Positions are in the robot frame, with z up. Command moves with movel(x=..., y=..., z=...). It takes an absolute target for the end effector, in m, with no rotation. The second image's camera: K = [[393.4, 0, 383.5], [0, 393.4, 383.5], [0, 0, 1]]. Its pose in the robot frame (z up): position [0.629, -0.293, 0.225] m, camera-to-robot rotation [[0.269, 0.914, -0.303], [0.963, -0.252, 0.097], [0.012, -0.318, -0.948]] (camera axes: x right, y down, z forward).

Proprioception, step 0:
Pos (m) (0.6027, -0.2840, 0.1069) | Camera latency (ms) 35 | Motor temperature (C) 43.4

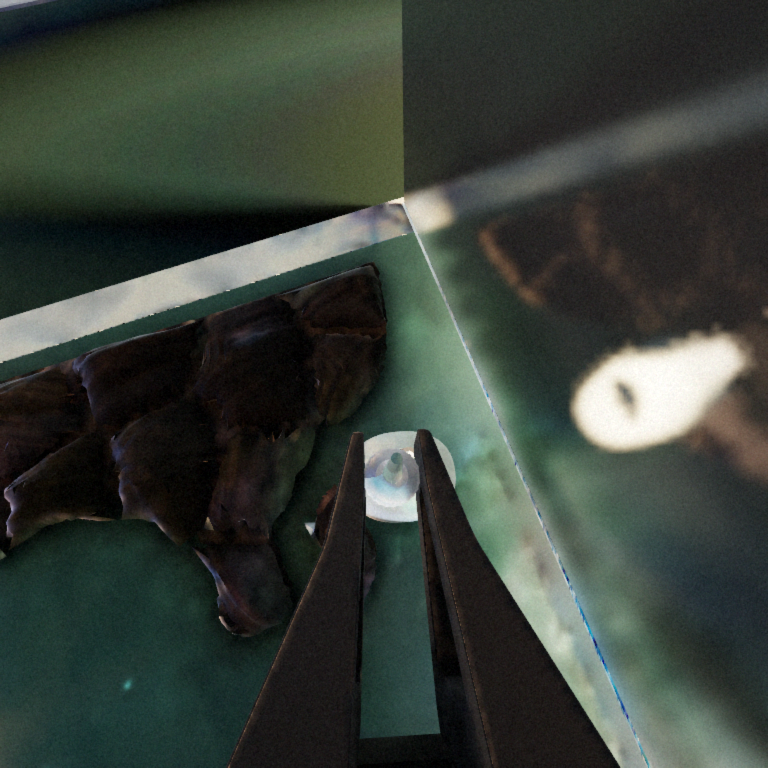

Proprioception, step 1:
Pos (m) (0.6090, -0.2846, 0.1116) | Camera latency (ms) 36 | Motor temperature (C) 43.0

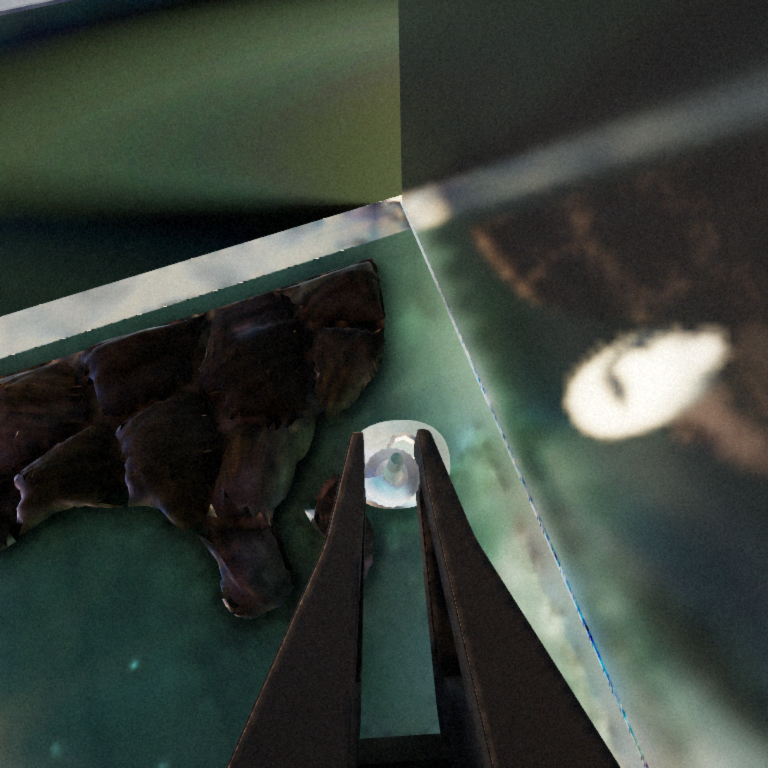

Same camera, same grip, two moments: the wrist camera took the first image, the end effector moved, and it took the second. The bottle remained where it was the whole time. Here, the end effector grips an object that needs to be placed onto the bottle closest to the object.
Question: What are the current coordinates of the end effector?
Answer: (0.6090, -0.2846, 0.1116)
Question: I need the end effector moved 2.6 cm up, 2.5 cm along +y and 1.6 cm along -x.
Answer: movel(x=0.5930, y=-0.2596, z=0.1376)
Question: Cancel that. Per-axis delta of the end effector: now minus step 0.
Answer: (0.0063, -0.0006, 0.0047)
